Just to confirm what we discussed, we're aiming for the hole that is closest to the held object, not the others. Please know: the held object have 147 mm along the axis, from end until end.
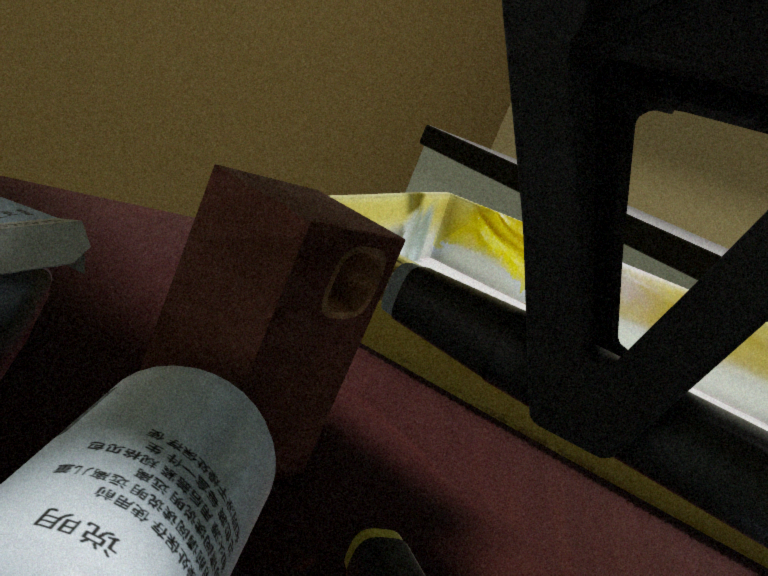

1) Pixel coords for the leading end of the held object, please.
(398, 286)

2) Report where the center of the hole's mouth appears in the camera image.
(354, 283)

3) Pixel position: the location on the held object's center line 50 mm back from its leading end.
(631, 413)

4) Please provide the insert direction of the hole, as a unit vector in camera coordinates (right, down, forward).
[-0.72, -0.45, 0.53]

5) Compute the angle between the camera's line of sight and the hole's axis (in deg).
55.8 deg

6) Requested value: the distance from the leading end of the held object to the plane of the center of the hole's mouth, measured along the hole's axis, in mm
10.4 mm

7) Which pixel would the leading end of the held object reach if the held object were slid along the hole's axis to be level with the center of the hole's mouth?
(362, 263)

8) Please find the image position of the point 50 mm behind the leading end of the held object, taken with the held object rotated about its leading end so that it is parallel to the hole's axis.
(620, 423)

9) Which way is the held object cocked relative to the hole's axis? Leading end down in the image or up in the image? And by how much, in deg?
Down, 2.8 deg

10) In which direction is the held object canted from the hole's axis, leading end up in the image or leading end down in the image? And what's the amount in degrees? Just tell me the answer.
Down, 2.8 deg

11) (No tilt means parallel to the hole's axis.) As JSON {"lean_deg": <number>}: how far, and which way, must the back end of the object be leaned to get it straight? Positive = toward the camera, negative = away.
{"lean_deg": 5.0}

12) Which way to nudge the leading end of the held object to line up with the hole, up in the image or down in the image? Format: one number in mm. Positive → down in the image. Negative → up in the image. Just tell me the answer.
+4.3

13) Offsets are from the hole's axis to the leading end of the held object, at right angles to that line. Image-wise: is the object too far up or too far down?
Too far up

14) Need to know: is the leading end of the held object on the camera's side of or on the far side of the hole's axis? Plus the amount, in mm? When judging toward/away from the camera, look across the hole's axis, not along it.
Camera's side, 1.6 mm

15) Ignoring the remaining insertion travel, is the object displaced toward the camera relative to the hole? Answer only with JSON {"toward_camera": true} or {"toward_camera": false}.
{"toward_camera": true}
